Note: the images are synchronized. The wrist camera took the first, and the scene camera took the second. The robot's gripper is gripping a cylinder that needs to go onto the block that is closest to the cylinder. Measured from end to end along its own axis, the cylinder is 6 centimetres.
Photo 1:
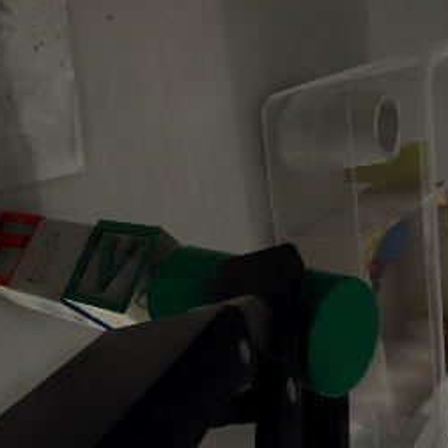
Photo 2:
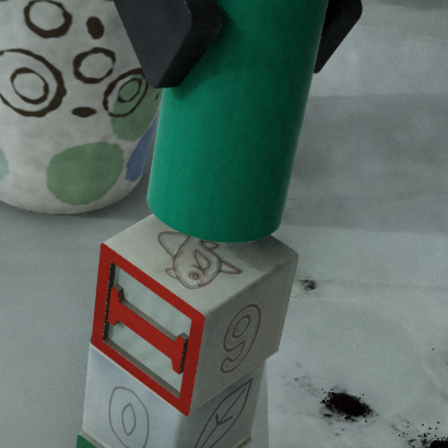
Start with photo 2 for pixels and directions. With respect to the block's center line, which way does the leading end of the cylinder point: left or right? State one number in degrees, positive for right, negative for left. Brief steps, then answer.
Leading end at [214, 209]
30 mm back along its center line: [236, 75]
If it were straight, that would be at [234, 87]
The difference has a component of 0.5 px right
At about 5.12 px/mm, that's 0.5 / 5.12 = 0.1 mm
Its back end leans asin(0.1 / 30) = 0° that way
Answer: 0
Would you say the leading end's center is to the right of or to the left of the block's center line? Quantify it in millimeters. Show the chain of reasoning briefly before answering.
Leading end at [214, 209], block at [201, 247]
Gap along the axis ≈ 8.0 mm
Pushed straight on, it lands at [209, 238]
Its miss has a component of 7.1 px right
Scale that way ≈ 4.74 px/mm
Offset = 7.1 / 4.74 = 1.5 mm
Answer: 1.5 mm right
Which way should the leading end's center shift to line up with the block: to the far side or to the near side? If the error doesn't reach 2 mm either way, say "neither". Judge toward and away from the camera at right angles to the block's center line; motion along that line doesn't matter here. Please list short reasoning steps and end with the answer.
Photo 2: leading end at [214, 209], block at [201, 247]
Photo 1: leading end at [182, 290], block at [170, 288]
Let g be the gap along the axis, d the offset away from photo 2's camera, and s the offset to the right in photo 2
s ≈ 1.5 mm
In photo 2 it looks 8.3 mm out along the axis: 0.77 g + 0.63 d = 8.3
In photo 1 it looks 3.9 mm out along the axis: 0.77 g - 0.6 d - 0.23 s = 3.9
Solving: g = 8.1 mm, d = 3.3 mm
Answer: near side
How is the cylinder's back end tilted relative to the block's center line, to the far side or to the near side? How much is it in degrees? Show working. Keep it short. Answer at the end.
Leading end at [214, 209]
30 mm back along its center line: [236, 75]
If it were straight, that would be at [234, 87]
The difference has a component of 14.8 px to the far side
At about 2.79 px/mm, that's 14.8 / 2.79 = 5.3 mm
Its back end leans asin(5.3 / 30) = 10° that way, so its leading end points to the near side
Answer: 10° to the far side
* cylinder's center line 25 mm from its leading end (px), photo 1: [239, 308]
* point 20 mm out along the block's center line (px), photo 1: [220, 299]
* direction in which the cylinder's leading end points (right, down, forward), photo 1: [-0.64, -0.04, 0.76]
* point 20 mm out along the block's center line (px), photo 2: [213, 170]
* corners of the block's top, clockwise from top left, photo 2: [99, 240], [197, 185], [300, 253], [205, 316]
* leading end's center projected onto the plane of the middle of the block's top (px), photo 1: [163, 286]
